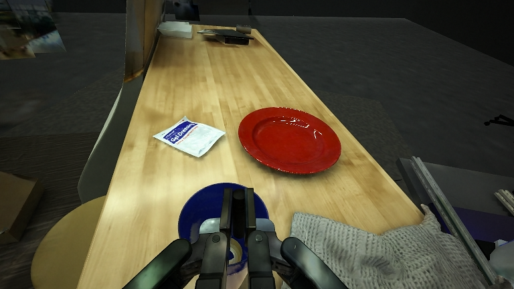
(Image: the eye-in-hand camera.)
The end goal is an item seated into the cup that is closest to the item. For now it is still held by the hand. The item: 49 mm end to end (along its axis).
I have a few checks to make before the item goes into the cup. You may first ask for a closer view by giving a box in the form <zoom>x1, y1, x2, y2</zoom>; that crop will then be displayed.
<zoom>130, 39, 380, 289</zoom>
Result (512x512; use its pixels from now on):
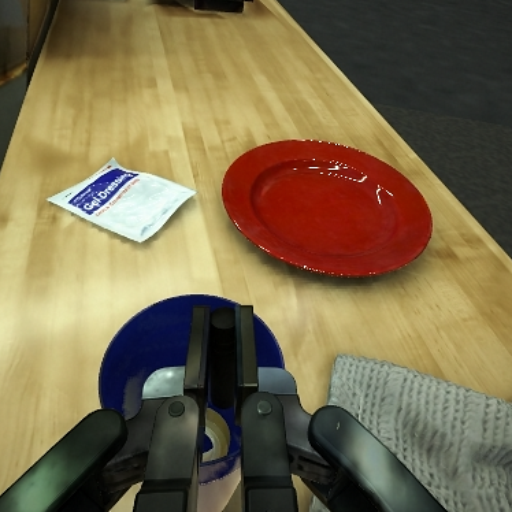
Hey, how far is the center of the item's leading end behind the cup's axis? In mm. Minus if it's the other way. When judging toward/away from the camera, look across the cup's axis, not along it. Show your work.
Leading end at (224, 396), cup at (195, 366)
Gap along the axis ≈ 12.3 mm
Pushed straight in, it lands at (222, 409)
Its miss has a component of 41.5 px toward the viewer
Scale that way ≈ 2.09 px/mm
Offset = 41.5 / 2.09 = 19.9 mm
Final answer: -19.9
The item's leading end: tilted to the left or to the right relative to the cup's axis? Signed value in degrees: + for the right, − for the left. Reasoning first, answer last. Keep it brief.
Leading end at (224, 396)
30 mm back along its center line: (224, 349)
If it were straight, that would be at (229, 358)
The difference has a component of 5.1 px to the left
At about 2.61 px/mm, that's 5.1 / 2.61 = 2.0 mm
Its tail end leans asin(2.0 / 30) = 4° that way, so its leading end points to the right
Final answer: +4
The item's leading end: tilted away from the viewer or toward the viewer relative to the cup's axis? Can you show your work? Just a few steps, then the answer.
Leading end at (224, 396)
30 mm back along its center line: (224, 349)
If it were straight, that would be at (229, 358)
The difference has a component of 9.2 px away from the viewer
At about 2.35 px/mm, that's 9.2 / 2.35 = 3.9 mm
Its tail end leans asin(3.9 / 30) = 7° that way, so its leading end points toward the viewer
Final answer: Toward
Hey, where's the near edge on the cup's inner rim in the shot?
(184, 464)
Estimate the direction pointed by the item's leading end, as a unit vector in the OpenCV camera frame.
[-0.05, 0.83, 0.55]
